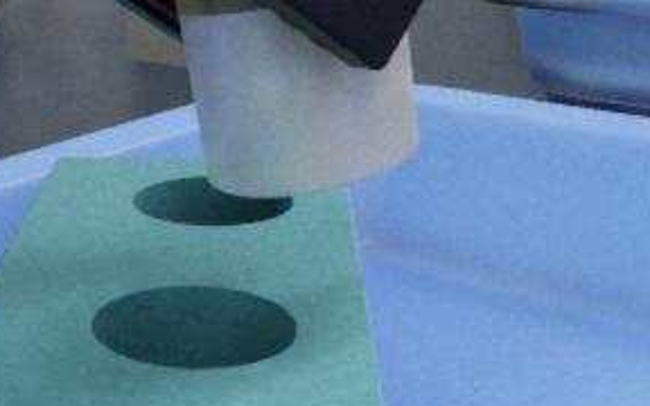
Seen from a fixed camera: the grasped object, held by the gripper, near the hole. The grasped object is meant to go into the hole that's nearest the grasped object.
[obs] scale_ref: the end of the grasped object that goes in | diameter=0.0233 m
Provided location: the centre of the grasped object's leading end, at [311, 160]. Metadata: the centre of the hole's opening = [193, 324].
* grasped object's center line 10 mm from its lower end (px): [299, 75]
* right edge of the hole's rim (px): [299, 328]
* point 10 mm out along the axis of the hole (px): [195, 244]
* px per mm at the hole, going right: 8.7
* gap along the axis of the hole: 17.8 mm
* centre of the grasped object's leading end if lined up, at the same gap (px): [197, 178]
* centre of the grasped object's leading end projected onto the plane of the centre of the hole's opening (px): [301, 303]
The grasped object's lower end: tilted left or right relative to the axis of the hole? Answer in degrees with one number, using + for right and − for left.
+11
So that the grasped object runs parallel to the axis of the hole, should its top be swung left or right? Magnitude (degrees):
11° right
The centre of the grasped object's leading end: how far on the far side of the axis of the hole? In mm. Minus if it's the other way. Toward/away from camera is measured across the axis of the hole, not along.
+7.4
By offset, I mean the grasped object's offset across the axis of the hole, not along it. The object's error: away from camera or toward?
Away from the camera.
